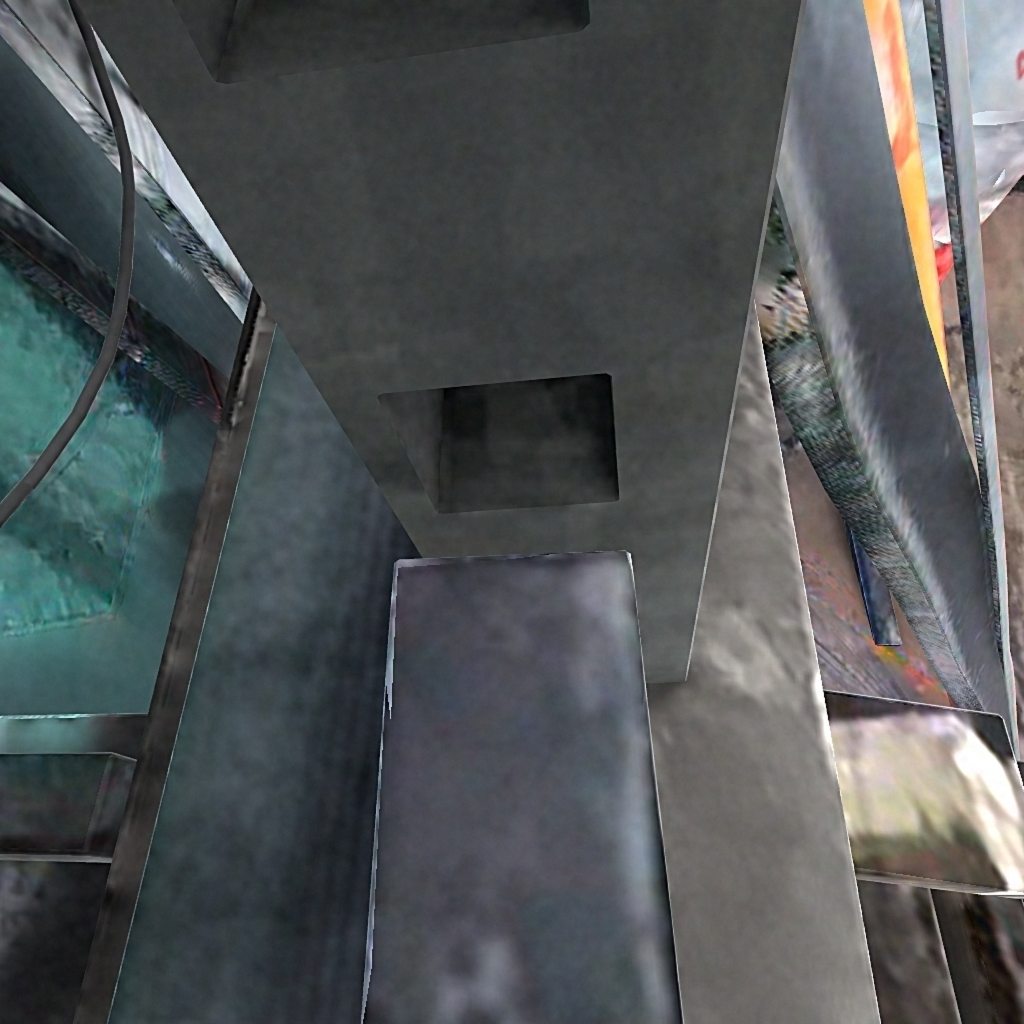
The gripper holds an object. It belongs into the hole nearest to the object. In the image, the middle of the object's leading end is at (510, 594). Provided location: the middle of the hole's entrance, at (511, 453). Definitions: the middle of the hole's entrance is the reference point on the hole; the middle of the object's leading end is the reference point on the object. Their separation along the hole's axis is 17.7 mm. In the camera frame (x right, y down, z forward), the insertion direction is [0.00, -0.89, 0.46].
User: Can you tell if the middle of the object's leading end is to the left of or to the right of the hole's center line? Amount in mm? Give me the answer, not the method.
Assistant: Left, 0.1 mm
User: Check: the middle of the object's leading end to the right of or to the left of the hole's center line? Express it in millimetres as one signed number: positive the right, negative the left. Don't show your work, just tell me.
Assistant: -0.1
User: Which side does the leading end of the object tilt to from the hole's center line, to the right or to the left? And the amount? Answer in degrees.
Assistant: Left, 1 deg
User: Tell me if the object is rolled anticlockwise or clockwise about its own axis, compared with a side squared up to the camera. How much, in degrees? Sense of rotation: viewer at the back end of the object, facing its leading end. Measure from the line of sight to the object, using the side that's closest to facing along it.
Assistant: Clockwise, 1 deg
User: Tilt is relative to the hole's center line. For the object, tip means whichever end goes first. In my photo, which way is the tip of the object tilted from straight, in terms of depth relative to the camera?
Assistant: Toward the camera
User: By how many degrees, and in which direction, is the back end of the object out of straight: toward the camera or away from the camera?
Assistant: 4°, away from the camera
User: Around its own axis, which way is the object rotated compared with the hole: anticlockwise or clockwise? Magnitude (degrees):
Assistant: Clockwise, 10 deg
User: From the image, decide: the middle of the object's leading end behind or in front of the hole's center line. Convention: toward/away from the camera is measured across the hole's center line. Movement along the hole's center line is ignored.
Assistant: In front
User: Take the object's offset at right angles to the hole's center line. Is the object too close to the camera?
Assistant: Yes.
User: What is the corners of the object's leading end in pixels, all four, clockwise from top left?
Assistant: (393, 550), (632, 547), (597, 626), (420, 628)
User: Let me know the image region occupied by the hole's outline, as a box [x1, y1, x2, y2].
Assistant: [375, 372, 619, 514]
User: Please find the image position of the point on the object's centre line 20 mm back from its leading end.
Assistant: (514, 795)
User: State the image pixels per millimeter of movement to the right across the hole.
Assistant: 8.6
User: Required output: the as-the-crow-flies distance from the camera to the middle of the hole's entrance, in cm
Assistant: 9.2 cm
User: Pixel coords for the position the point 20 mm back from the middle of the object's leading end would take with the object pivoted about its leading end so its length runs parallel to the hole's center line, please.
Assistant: (510, 794)
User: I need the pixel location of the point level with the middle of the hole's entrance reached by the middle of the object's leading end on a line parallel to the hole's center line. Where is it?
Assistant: (510, 450)
